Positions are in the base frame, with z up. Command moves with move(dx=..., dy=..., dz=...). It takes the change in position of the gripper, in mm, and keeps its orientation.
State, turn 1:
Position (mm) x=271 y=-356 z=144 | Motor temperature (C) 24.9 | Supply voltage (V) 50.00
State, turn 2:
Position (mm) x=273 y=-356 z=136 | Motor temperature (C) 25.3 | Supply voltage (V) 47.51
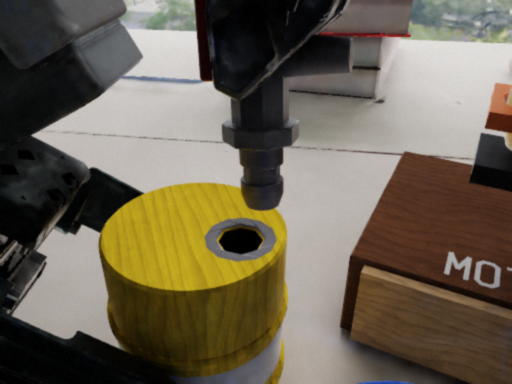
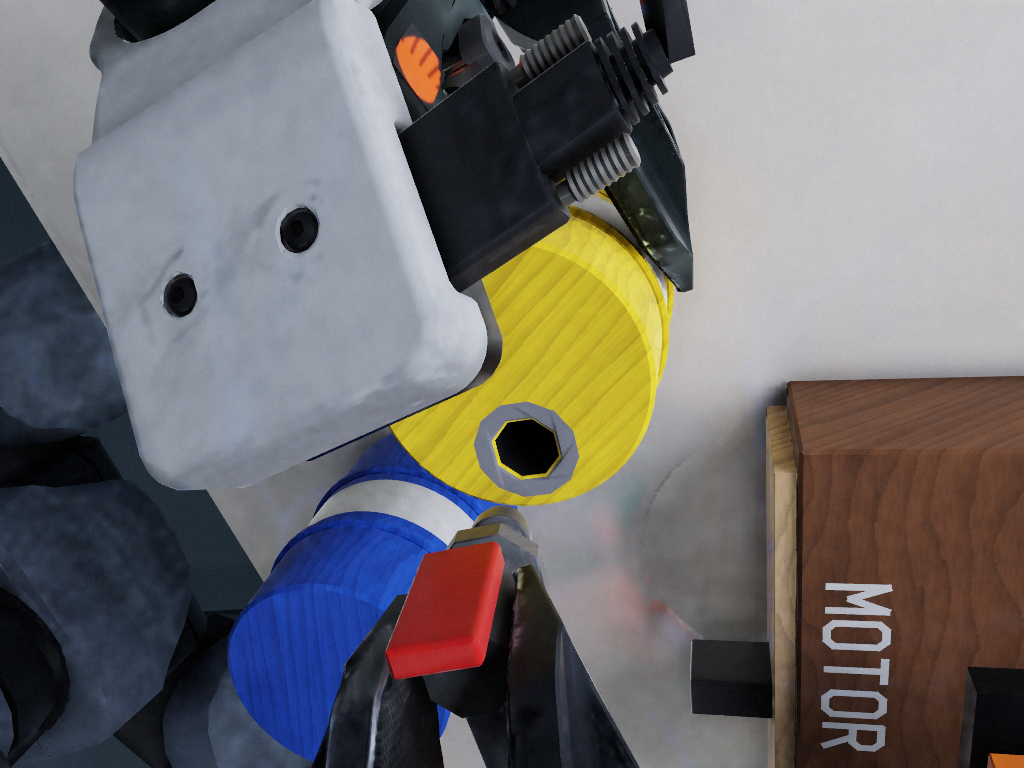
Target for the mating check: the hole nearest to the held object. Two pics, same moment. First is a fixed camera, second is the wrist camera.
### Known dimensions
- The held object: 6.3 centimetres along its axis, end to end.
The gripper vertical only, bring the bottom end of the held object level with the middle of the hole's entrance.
move(dx=0, dy=0, dz=-17)
